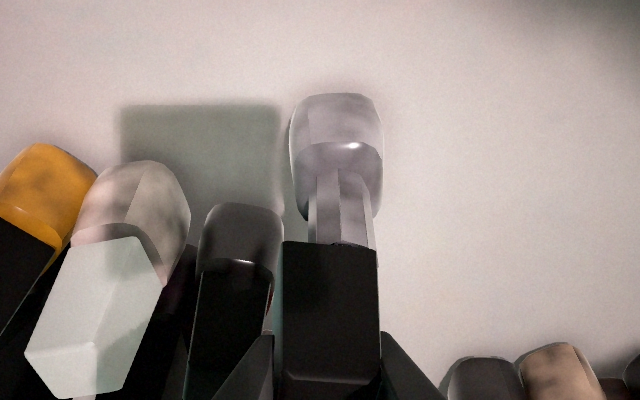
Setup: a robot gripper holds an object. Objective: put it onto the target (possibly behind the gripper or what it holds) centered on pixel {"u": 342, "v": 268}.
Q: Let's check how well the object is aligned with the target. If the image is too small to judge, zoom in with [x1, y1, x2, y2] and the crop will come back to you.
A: [250, 170, 480, 400]
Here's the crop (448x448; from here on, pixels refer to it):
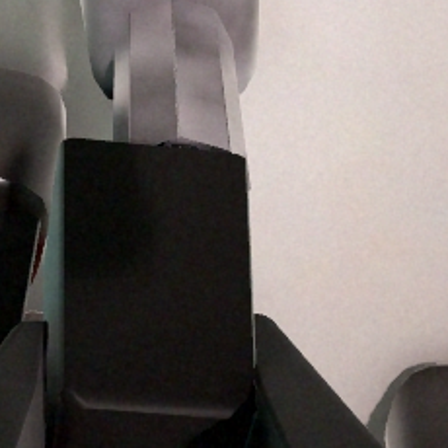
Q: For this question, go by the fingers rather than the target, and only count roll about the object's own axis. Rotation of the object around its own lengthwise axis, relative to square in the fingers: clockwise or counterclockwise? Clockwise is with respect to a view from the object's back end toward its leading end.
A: clockwise
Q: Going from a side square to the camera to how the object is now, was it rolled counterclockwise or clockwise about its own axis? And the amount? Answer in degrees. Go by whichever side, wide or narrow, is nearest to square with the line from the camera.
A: clockwise, 9°
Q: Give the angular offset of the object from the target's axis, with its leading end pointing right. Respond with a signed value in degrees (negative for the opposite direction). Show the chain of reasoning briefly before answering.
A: Leading end at (142, 216)
20 mm back along its center line: (145, 364)
If it were straight, that would be at (144, 364)
The difference has a component of 1.0 px right
At about 10.83 px/mm, that's 1.0 / 10.83 = 0.1 mm
Its back end leans asin(0.1 / 20) = 0° that way
Answer: 0
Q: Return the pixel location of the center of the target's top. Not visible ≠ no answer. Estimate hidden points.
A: (180, 191)
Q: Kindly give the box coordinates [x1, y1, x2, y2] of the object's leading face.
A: [42, 135, 250, 289]
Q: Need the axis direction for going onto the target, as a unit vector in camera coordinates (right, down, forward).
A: [0.00, -0.57, 0.82]
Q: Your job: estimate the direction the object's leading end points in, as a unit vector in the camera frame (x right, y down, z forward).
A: [-0.01, -0.57, 0.82]
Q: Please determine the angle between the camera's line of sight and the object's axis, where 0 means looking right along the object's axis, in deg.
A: 43°
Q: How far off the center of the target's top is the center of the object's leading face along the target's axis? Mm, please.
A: 4.0 mm
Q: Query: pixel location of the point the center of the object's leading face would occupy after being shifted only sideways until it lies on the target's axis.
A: (182, 215)
